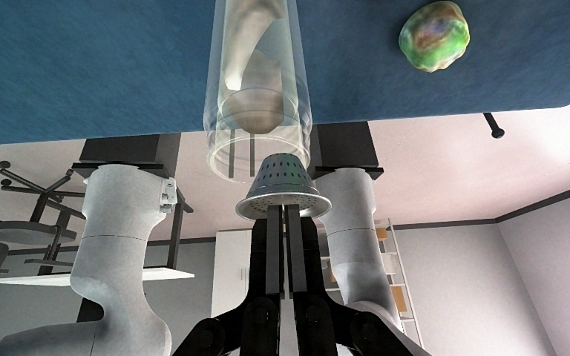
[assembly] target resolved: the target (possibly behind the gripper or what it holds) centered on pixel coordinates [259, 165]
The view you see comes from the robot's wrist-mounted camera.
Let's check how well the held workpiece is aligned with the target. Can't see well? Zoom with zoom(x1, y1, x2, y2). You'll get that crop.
zoom(170, 30, 430, 290)
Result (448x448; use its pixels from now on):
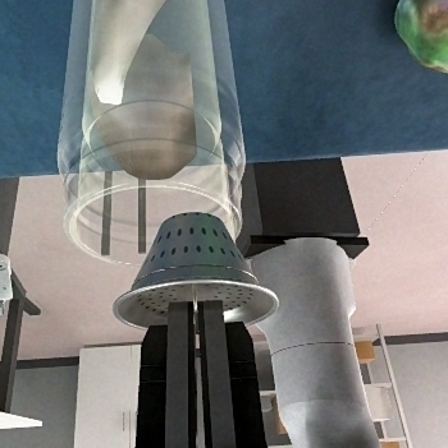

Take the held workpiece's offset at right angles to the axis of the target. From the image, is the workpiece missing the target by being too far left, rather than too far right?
No

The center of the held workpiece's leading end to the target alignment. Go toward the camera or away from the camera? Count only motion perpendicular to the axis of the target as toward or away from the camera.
Away

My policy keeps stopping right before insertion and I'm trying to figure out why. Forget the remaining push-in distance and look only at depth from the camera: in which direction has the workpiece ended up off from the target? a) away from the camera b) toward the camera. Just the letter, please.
b
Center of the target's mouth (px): (154, 233)
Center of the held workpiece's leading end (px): (192, 228)
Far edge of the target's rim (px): (158, 266)
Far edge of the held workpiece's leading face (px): (191, 244)
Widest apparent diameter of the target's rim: 158 px
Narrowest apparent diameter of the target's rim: 77 px
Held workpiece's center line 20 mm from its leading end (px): (195, 288)
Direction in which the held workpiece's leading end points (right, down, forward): [-0.05, -0.90, 0.44]
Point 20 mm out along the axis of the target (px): (155, 293)
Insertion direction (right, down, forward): [-0.06, -0.90, 0.44]
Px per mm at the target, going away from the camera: 1.6
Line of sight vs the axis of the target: 61°

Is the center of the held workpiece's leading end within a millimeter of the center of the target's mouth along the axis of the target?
Yes
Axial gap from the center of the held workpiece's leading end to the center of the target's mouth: 0.4 mm
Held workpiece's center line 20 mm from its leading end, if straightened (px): (196, 288)
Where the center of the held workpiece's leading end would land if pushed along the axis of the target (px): (192, 227)
